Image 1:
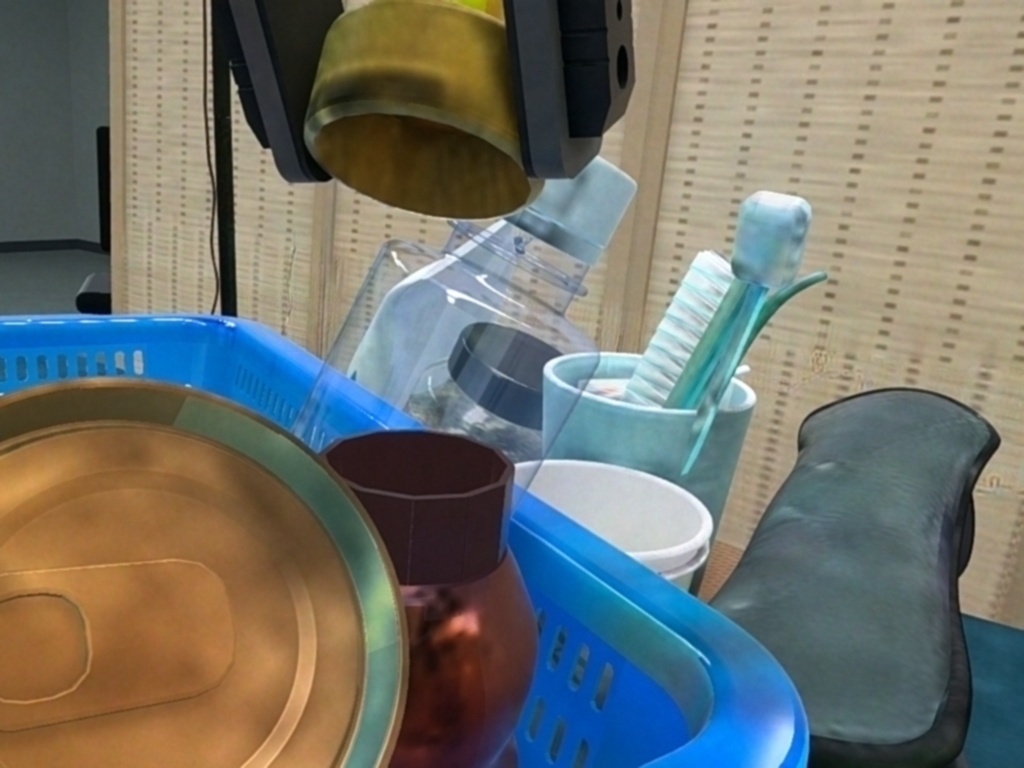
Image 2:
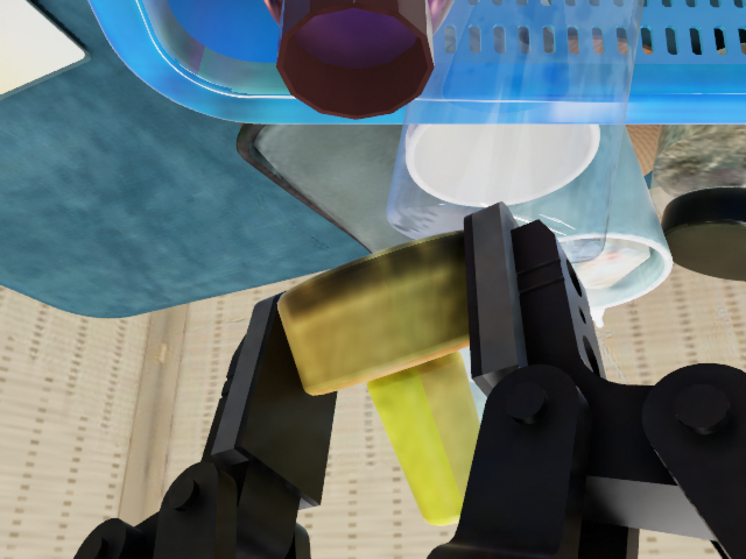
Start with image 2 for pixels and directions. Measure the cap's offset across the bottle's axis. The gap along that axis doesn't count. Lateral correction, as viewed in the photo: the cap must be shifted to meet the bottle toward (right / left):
Left
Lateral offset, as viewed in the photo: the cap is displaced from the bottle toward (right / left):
Right
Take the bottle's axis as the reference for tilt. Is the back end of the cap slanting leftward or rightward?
It slants rightward.
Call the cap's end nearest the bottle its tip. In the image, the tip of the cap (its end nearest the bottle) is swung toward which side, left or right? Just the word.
left
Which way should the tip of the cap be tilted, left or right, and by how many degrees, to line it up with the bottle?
Right, 18 degrees
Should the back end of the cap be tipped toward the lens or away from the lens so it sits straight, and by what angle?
Toward the lens, 20°
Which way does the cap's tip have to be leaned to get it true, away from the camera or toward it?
Away
